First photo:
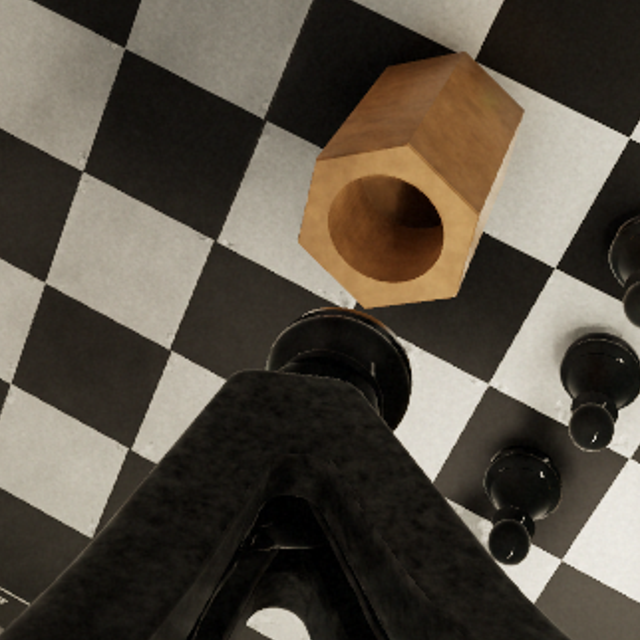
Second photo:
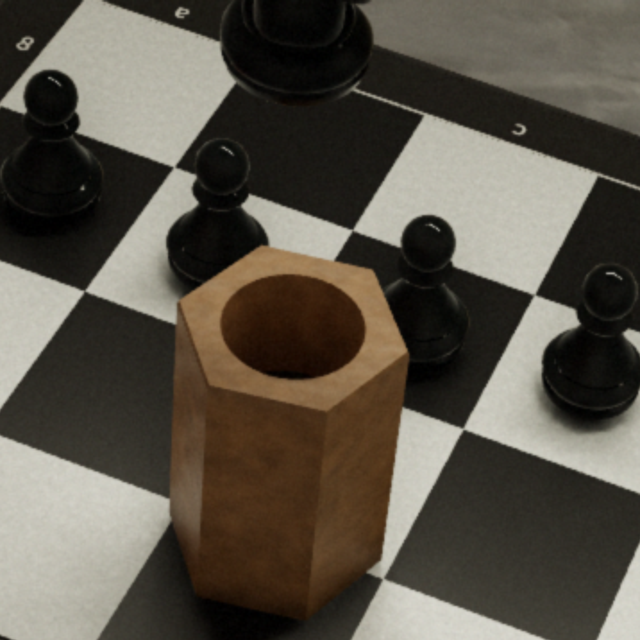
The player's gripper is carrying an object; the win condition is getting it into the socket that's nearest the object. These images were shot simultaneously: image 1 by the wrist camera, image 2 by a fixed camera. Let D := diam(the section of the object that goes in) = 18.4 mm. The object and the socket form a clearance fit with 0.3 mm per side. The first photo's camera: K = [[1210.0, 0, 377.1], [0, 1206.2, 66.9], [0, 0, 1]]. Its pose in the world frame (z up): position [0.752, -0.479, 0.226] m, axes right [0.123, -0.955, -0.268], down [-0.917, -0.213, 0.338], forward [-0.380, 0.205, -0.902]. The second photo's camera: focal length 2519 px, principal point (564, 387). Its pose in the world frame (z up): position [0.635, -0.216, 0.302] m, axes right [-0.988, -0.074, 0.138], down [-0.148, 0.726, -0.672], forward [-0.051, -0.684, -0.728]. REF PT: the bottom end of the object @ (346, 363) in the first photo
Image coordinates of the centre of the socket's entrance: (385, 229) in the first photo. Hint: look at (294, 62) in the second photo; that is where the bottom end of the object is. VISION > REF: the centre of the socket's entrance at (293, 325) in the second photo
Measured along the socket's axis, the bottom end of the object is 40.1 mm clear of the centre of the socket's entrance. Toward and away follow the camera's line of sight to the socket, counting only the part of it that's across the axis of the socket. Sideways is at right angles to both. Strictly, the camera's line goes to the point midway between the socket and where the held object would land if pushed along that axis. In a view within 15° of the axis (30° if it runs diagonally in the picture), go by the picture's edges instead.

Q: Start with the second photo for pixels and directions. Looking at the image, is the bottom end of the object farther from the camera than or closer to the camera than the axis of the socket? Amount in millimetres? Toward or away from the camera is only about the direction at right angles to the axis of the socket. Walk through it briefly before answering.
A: The second photo: leading end at (294, 62), socket at (293, 325)
The first photo: leading end at (346, 363), socket at (385, 229)
Let g be the gap along the axis, d the offset away from the second photo's camera, and s the offset to the right in the second photo
s ≈ -2.6 mm
In the second photo it looks 31.9 mm out along the axis: 0.69 g + 0.72 d = 31.9
In the first photo it looks 4.2 mm across the axis (right is positive): 0.91 d + 0.4 s = 4.2
Solving: g = 40.2 mm, d = 5.8 mm
So: 5.8 mm farther

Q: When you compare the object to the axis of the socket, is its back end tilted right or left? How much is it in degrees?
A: 1° right

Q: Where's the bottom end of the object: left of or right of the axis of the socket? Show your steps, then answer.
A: Leading end at (294, 62), socket at (293, 325)
Gap along the axis ≈ 40.1 mm
Pushed straight in, it lands at (276, 293)
Its miss has a component of 19.6 px left
Scale that way ≈ 7.6 px/mm
Offset = 19.6 / 7.6 = 2.6 mm
So: left
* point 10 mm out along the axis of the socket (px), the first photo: (367, 259)
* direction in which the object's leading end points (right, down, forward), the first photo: [0.26, -0.35, 0.90]
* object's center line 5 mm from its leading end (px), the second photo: (297, 29)
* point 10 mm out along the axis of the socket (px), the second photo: (297, 272)
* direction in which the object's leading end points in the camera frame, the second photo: [-0.15, 0.68, 0.72]
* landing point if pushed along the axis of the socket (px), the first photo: (421, 221)

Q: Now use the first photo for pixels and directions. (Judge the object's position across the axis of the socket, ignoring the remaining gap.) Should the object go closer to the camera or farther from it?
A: Farther

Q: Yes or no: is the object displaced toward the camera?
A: Yes

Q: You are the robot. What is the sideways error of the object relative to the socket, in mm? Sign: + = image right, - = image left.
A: +4.3 mm

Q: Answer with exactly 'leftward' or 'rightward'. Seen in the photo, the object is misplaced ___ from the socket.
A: rightward
